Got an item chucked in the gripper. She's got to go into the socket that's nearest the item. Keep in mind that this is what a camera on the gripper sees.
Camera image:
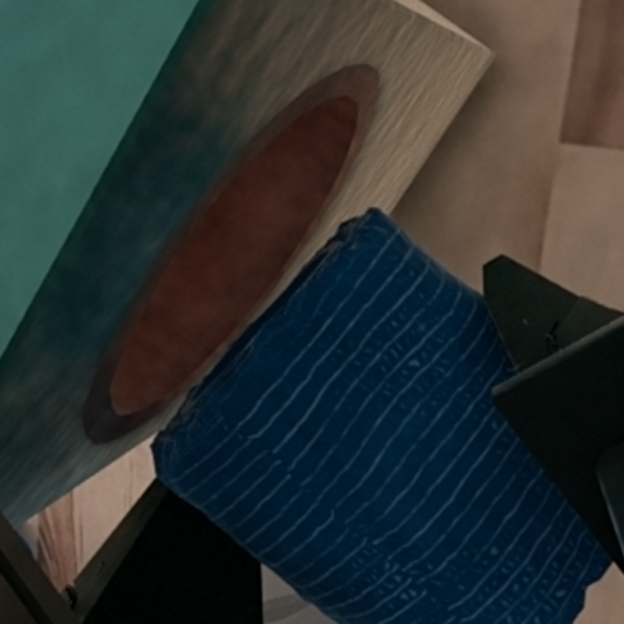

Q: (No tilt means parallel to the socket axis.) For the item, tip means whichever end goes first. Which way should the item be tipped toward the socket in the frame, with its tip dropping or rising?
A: dropping
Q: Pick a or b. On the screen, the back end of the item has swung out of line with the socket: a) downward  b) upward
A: a
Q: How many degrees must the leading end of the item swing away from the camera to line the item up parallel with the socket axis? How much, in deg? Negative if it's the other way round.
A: 13
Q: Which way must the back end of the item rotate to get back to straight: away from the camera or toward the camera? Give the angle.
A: Toward the camera, 13°
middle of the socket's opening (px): (242, 259)
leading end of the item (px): (254, 320)
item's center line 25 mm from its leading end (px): (382, 435)
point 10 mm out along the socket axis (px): (298, 300)
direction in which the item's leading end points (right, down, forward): [-0.72, -0.67, -0.16]
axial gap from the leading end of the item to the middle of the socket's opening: 7 mm
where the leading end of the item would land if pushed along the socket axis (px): (217, 293)
